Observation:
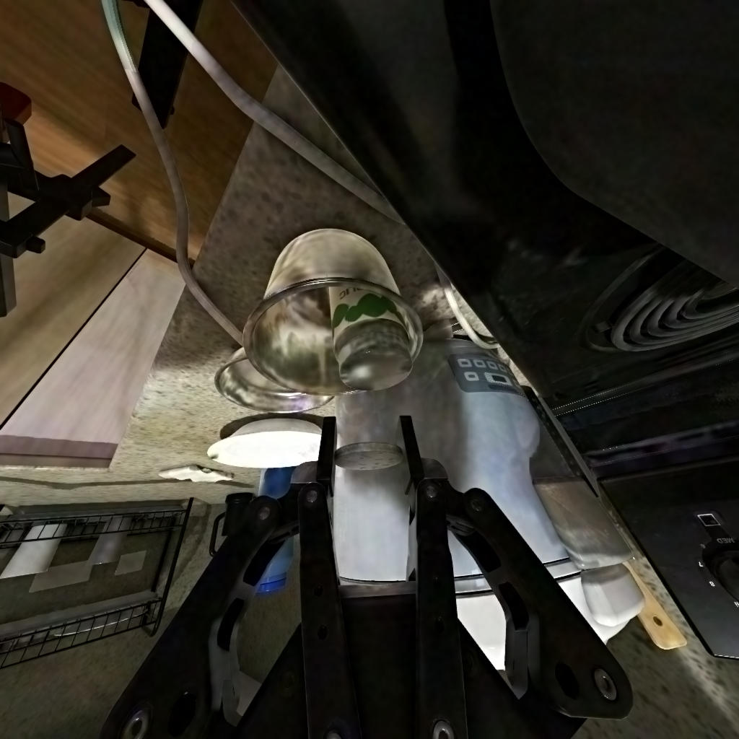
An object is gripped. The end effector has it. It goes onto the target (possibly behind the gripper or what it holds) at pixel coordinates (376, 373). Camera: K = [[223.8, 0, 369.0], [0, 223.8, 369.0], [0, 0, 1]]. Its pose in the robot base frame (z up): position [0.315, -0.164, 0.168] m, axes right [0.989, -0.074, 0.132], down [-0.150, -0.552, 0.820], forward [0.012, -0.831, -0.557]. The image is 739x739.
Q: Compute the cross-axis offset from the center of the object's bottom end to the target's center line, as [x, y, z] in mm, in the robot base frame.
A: [11.4, 27.1, 0.0]

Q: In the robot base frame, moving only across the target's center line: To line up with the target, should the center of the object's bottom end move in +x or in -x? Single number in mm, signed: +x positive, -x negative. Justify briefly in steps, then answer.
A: Move right ≈ 11.3 mm, along [1.00, -0.01, 0.00]
Move away from the camera ≈ -27.2 mm, along [-0.01, -1.00, 0.00]
x: 11.3 × 1.0 + -27.2 × -0.01 = 11.6 mm
Answer: 11.6

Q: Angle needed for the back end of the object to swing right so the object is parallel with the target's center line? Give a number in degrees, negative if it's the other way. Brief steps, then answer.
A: Leading end at (368, 452)
10 mm back along its center line: (369, 471)
If it were straight, that would be at (370, 471)
The difference has a component of 1.4 px left
At about 1.84 px/mm, that's 1.4 / 1.84 = 0.8 mm
Its back end leans asin(0.8 / 10) = 5° that way, so its leading end points right
Answer: 5

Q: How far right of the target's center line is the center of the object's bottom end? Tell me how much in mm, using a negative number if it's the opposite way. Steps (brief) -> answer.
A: Leading end at (368, 452), target at (376, 373)
Gap along the axis ≈ 34.5 mm
Pushed straight on, it lands at (361, 398)
Its miss has a component of 18.6 px left
Scale that way ≈ 1.65 px/mm
Offset = 18.6 / 1.65 = 11.3 mm
Answer: -11.3

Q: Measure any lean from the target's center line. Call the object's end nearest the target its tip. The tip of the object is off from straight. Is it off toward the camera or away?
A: away

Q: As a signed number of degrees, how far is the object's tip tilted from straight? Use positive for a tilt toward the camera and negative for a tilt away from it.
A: -3°

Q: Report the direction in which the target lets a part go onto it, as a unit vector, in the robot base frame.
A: [0.00, 0.00, -1.00]

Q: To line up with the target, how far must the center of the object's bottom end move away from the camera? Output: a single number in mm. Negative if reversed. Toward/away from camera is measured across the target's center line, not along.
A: -27.2

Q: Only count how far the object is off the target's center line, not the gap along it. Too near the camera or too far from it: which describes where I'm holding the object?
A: Too far from it.
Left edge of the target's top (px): (340, 379)
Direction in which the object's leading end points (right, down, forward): [-0.05, -0.80, 0.59]
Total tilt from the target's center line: 5°
